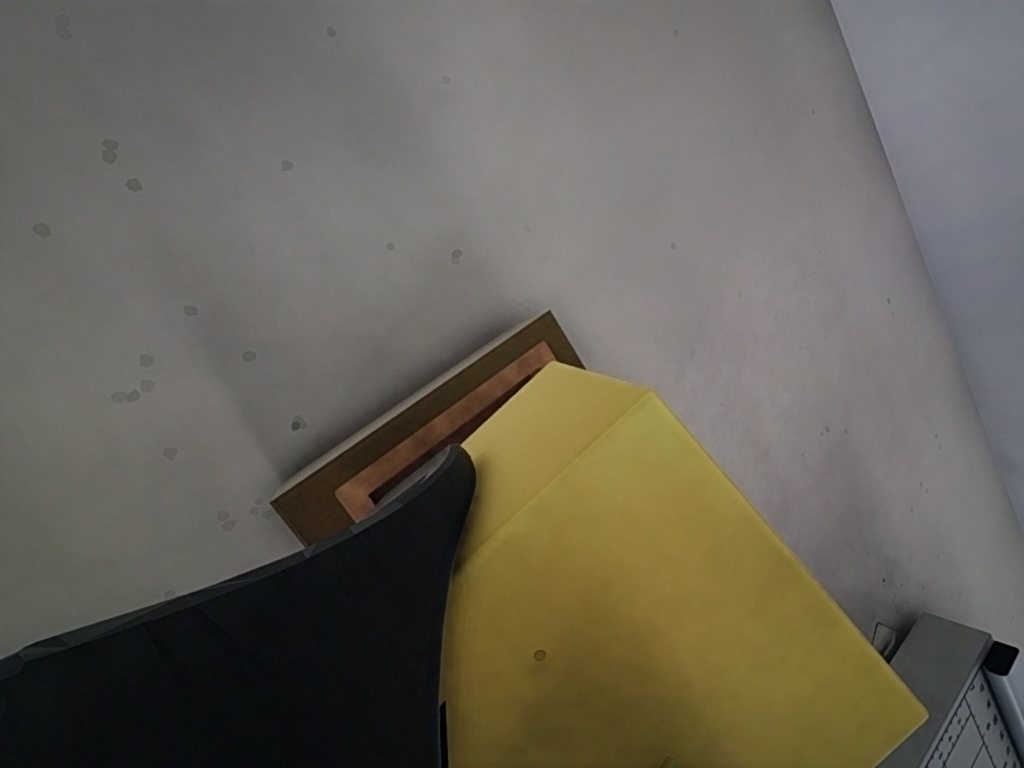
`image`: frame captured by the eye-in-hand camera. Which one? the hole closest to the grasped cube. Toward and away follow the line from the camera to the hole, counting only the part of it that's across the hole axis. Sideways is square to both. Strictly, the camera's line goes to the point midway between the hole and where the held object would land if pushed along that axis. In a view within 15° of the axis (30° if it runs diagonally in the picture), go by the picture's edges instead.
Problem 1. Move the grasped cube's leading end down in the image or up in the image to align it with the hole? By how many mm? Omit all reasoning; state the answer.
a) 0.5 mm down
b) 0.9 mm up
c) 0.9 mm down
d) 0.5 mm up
b
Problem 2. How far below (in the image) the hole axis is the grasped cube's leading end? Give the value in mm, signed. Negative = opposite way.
0.9
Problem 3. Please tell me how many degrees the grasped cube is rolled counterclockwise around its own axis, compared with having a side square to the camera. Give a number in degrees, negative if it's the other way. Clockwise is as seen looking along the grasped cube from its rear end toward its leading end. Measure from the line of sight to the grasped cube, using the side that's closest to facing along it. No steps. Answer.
21
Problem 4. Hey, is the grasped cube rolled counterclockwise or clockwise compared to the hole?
counterclockwise
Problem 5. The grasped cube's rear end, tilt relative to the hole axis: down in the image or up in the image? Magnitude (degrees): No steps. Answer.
down, 17 degrees
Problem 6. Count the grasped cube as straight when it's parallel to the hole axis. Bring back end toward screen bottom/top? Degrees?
Toward screen top, 17°
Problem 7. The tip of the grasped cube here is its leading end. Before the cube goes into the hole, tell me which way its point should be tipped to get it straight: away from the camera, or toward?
Toward
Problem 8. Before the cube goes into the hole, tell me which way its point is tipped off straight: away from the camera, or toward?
Away
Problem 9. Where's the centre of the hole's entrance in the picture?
[519, 510]
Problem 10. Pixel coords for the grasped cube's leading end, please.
[543, 527]
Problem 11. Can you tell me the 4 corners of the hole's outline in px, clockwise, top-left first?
[366, 495], [540, 366], [638, 522], [495, 668]
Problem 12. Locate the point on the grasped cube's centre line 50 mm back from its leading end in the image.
[604, 680]
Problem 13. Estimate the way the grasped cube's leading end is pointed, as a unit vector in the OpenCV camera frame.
[-0.10, -0.11, 0.99]
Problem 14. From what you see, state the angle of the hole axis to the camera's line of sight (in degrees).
26 degrees
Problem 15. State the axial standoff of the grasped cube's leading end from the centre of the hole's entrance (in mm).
17.8 mm
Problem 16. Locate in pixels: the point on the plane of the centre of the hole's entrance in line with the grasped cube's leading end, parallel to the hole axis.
[515, 512]
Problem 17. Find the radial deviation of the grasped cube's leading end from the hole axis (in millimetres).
1.1 mm
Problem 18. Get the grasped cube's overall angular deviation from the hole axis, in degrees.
20 degrees
